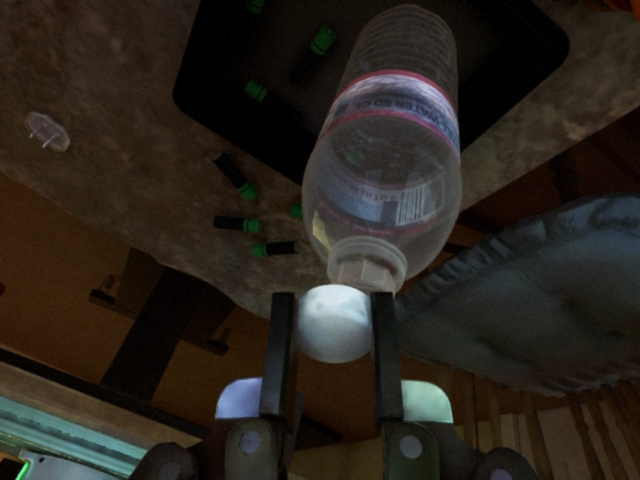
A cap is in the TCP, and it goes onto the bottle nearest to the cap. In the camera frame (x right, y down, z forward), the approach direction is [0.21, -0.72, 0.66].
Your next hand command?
Swing the cap's tail end 9° left and 10° to the far side, pivoting on its leading end. Move the cap 7.4 mm right and 3.0 mm to the near side. Then guide it straight on.
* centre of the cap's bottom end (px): (334, 313)
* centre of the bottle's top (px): (360, 298)
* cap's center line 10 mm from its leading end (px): (333, 337)
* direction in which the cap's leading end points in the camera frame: [0.04, -0.62, 0.78]
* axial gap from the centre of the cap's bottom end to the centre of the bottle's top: 5.9 mm
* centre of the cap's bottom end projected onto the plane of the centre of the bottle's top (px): (337, 298)
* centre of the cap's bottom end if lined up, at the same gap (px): (357, 313)
